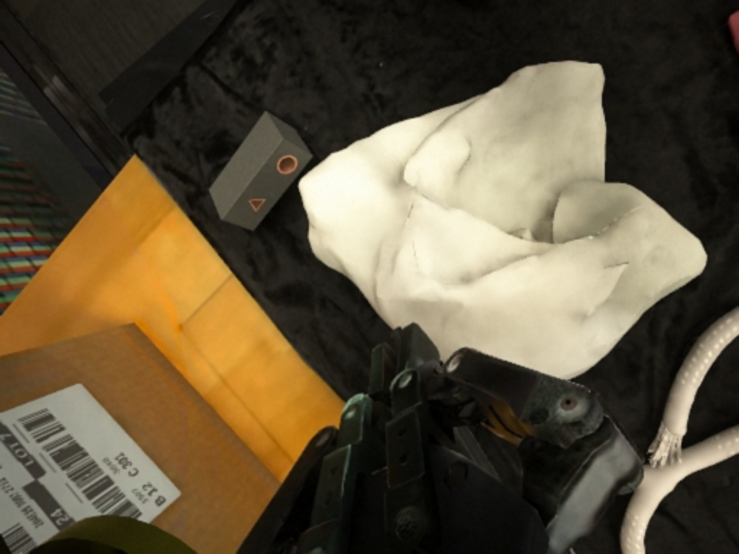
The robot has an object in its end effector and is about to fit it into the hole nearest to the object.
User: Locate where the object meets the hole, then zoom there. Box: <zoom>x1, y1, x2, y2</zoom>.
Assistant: <zoom>180, 110, 490, 420</zoom>
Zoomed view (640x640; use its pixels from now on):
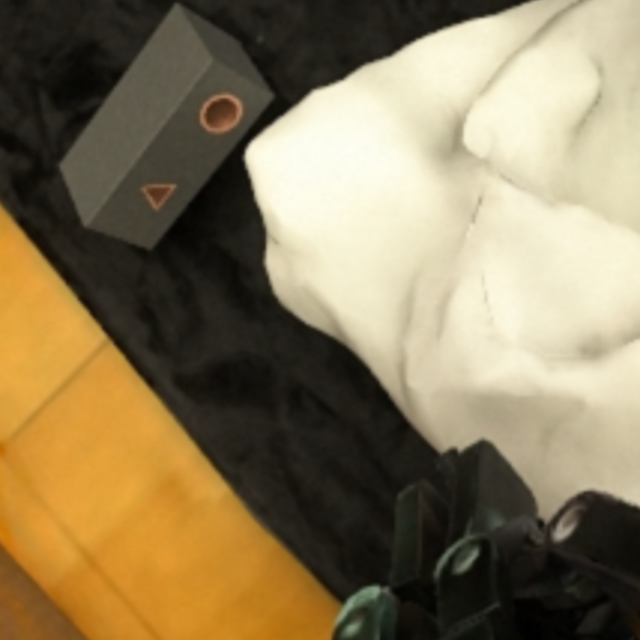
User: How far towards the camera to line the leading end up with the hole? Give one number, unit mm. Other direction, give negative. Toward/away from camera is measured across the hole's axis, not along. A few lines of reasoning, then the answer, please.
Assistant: Leading end at x=444, y=452, hole at x=221, y=113
Gap along the axis ≈ 140.0 mm
Pushed straight in, it lands at x=231, y=112
Its miss has a component of 4.3 px farther from the camera
Scale that way ≈ 2.55 px/mm
Offset = 4.3 / 2.55 = 1.7 mm
Answer: 1.7
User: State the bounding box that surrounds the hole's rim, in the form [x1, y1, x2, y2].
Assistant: [204, 98, 238, 128]
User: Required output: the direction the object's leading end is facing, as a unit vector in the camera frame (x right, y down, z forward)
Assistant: [-0.52, -0.84, 0.16]
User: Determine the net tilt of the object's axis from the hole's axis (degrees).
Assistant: 23
